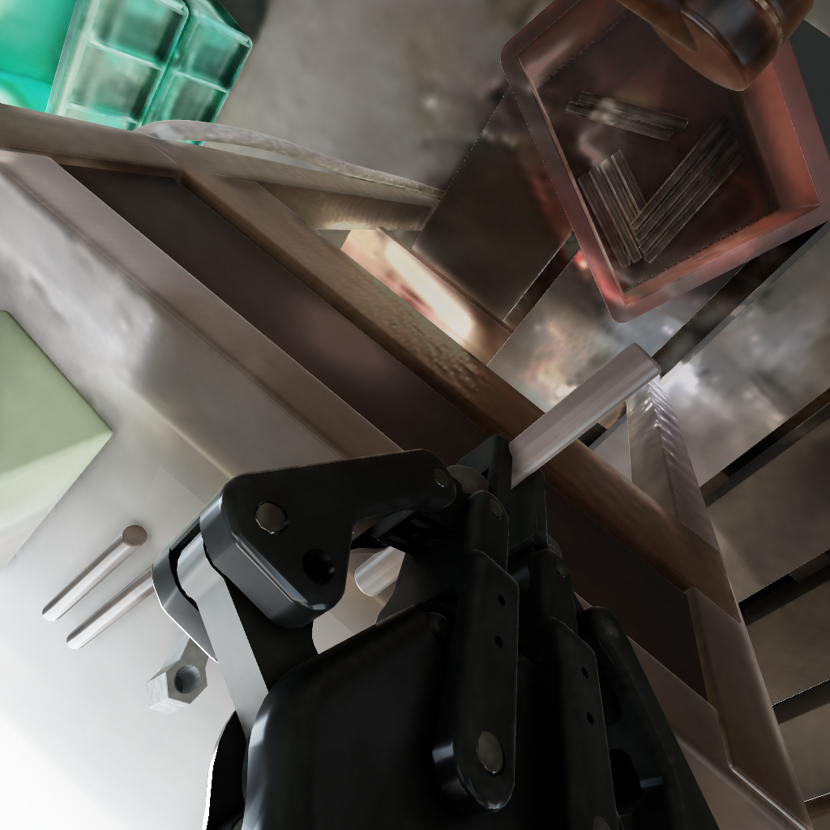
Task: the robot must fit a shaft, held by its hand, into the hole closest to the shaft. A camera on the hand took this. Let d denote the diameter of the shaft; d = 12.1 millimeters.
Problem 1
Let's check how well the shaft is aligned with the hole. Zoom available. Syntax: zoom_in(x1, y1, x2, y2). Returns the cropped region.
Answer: zoom_in(120, 460, 420, 760)
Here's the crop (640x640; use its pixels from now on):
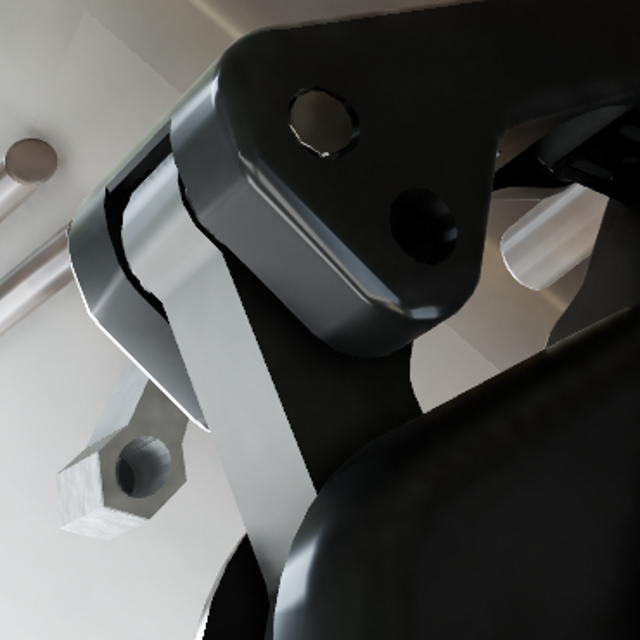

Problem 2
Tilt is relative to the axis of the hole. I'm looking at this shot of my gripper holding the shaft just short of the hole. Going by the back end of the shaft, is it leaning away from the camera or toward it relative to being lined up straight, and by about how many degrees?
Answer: Away from the camera, 8°

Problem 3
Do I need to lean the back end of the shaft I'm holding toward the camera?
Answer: Yes.

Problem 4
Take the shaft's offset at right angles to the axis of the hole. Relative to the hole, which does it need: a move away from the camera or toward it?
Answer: toward

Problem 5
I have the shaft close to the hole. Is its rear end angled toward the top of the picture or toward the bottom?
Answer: Top

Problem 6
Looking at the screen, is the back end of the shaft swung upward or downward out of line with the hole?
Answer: upward

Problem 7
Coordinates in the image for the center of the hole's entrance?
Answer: [143, 466]

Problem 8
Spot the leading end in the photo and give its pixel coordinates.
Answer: [524, 260]

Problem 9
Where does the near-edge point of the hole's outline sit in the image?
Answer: [116, 480]

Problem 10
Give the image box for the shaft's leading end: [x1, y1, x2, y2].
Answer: [498, 229, 550, 291]

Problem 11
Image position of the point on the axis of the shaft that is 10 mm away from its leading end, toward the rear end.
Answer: [562, 229]

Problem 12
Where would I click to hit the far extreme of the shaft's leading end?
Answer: [543, 251]

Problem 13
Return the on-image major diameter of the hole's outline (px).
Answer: 64

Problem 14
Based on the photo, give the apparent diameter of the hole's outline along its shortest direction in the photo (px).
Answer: 53

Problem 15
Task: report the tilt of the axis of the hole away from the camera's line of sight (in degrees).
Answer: 27

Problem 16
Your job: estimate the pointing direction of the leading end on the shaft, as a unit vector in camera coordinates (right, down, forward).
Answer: [-0.70, 0.64, 0.32]

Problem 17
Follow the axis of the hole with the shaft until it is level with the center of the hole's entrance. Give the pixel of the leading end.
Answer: [173, 445]
